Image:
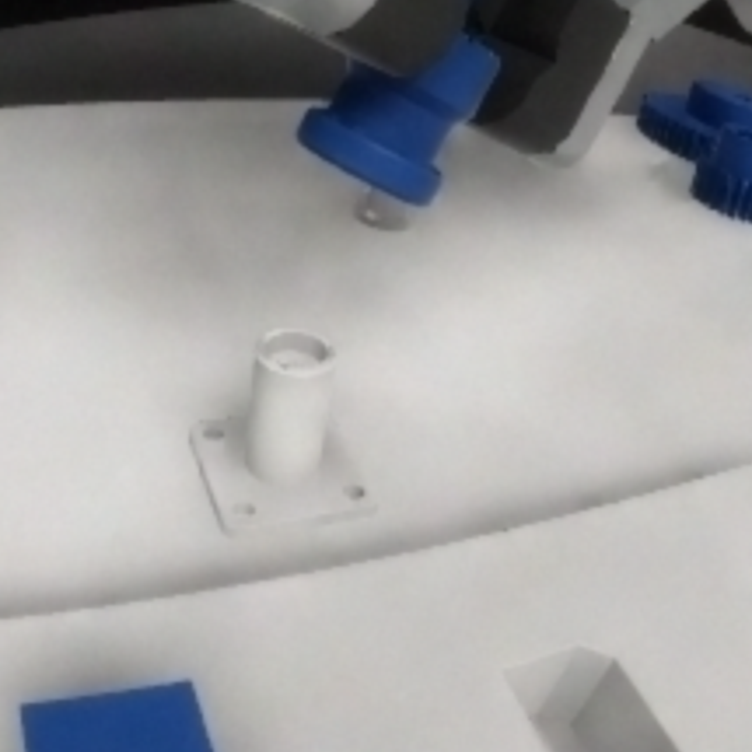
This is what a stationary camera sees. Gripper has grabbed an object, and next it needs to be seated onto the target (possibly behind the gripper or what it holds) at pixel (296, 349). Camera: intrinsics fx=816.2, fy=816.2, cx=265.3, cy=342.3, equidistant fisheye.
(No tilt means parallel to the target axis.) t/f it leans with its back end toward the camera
false
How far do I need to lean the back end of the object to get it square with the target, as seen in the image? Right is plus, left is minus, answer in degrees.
-20°
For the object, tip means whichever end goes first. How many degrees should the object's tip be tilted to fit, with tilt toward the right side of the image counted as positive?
20°
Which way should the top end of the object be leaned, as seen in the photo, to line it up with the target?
Left
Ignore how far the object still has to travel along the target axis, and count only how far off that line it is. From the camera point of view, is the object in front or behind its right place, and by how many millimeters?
Behind, 3 mm
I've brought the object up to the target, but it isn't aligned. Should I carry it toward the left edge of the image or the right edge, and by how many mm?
The left edge, 4 mm
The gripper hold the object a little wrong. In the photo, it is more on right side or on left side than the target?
Right side
